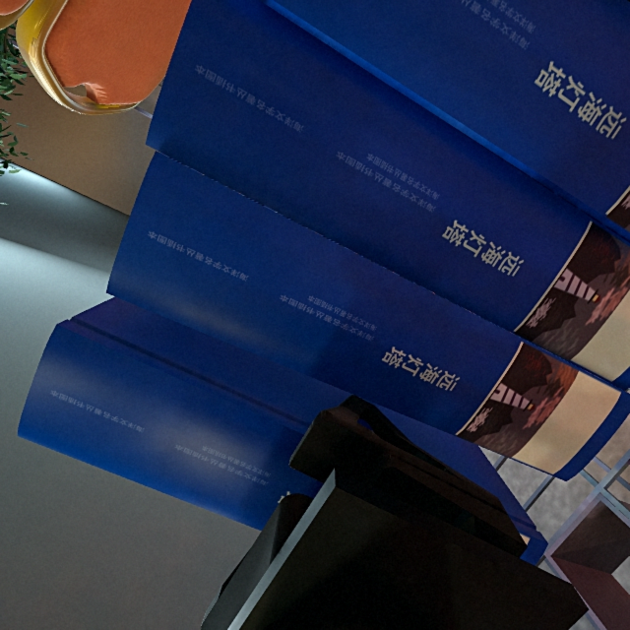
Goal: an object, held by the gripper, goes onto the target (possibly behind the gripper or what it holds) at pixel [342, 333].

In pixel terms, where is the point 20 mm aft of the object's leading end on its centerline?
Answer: (307, 390)

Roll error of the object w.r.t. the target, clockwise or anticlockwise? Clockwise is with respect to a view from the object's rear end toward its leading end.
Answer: anticlockwise

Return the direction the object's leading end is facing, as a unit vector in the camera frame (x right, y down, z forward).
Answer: [0.47, -0.84, -0.25]

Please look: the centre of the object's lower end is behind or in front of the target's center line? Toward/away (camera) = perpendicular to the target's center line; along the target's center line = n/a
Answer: in front

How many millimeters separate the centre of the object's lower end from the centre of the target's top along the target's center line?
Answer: 18.4 mm

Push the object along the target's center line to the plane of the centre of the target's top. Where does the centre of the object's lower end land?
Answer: (338, 336)

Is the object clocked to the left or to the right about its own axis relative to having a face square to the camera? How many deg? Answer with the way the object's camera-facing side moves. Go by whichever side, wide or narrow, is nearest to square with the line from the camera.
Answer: right, 15°

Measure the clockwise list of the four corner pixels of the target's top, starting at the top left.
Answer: (103, 293), (201, 239), (434, 348), (567, 482)

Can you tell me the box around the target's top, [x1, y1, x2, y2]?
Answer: [103, 239, 567, 482]

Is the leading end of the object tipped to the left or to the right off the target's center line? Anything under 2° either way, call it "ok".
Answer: ok

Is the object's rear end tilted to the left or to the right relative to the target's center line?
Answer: left

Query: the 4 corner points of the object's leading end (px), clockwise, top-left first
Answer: (55, 324), (194, 259), (430, 378), (549, 544)

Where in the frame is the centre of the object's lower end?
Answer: (323, 363)
